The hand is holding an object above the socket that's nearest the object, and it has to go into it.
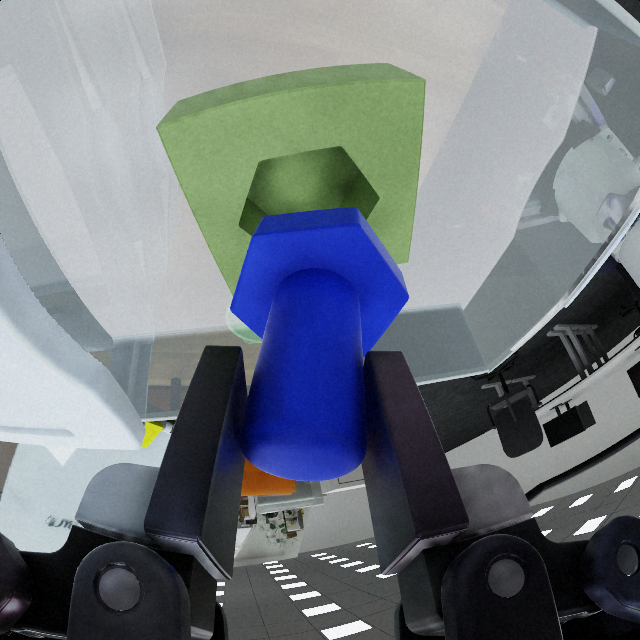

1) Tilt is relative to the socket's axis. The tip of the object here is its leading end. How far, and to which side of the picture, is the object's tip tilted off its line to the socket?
10° to the right
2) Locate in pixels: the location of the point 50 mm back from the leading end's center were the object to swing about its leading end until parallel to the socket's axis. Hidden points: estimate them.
x=359, y=447
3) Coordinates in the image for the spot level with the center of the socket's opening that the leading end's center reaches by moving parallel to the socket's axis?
x=303, y=215
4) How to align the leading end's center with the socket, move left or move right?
Right
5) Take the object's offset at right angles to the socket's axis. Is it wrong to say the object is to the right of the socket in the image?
Yes
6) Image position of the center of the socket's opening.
x=309, y=209
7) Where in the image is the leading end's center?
x=318, y=278
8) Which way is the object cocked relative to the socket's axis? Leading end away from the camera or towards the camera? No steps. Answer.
Away
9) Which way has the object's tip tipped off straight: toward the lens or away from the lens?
Away from the lens, by 16°.
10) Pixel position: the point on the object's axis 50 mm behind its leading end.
x=303, y=430
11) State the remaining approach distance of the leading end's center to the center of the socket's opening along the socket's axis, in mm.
32.9 mm
